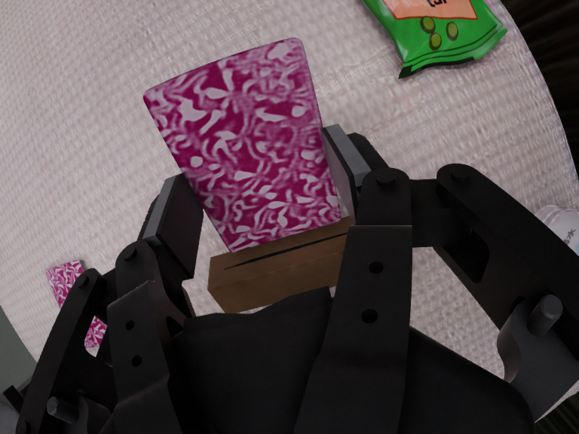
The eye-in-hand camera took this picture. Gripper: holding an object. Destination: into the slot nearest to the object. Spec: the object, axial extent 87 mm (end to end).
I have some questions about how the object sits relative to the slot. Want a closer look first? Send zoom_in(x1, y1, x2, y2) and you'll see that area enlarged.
zoom_in(90, 0, 410, 320)
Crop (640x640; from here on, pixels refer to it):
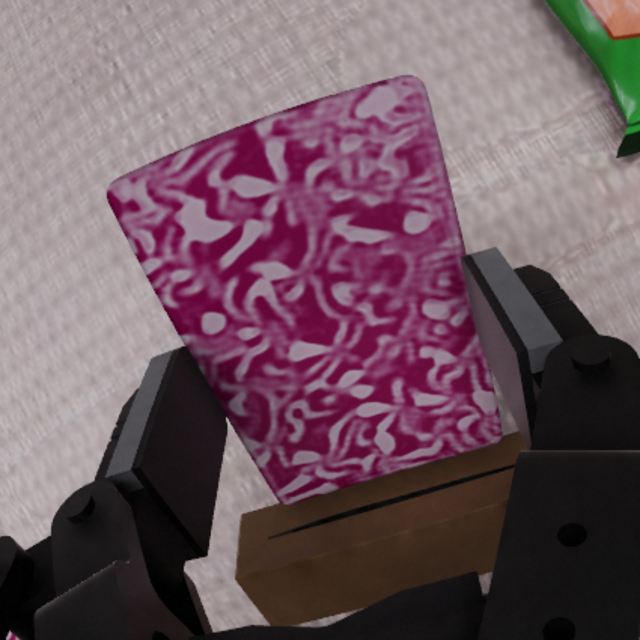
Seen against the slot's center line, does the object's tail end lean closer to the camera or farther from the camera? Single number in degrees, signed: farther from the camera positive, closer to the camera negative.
-6
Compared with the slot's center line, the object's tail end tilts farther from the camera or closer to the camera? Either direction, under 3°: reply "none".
closer
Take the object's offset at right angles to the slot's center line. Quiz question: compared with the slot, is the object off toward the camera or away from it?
Away from it
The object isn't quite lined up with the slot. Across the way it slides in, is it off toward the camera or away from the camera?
away
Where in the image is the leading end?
[391, 474]
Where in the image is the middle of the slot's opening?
[401, 498]
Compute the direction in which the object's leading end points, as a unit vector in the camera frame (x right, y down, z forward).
[0.25, 0.69, 0.68]
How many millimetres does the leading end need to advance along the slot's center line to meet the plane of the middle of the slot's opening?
6.3 mm
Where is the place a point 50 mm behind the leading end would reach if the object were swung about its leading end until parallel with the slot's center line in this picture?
[321, 292]
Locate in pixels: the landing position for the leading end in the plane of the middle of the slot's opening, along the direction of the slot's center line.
[398, 492]
